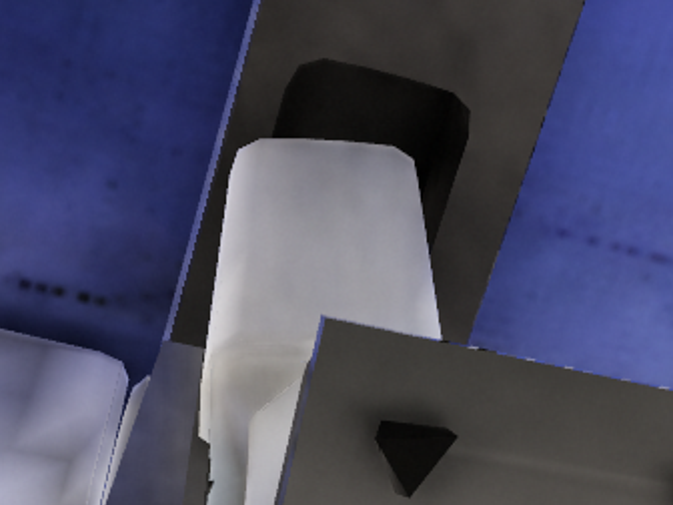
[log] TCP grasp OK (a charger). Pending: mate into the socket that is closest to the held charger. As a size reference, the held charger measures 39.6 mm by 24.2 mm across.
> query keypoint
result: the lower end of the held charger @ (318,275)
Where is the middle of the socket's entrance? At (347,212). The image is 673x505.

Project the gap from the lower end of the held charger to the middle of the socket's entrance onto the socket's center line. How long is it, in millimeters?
3 mm
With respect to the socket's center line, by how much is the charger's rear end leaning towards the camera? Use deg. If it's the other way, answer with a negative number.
-1
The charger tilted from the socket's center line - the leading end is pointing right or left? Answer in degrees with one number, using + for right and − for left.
0
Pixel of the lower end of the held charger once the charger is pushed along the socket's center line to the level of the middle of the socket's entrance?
(318,266)
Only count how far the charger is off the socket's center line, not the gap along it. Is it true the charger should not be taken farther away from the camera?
Yes
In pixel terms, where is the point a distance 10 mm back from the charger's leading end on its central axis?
(318,310)
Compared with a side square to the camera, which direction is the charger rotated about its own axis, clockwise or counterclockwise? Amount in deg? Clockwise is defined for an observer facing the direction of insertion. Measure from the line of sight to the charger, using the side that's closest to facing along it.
3° clockwise
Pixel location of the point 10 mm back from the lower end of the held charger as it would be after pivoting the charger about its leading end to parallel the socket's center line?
(318,309)
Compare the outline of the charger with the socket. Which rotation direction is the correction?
Clockwise
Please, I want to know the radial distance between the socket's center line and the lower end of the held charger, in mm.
9
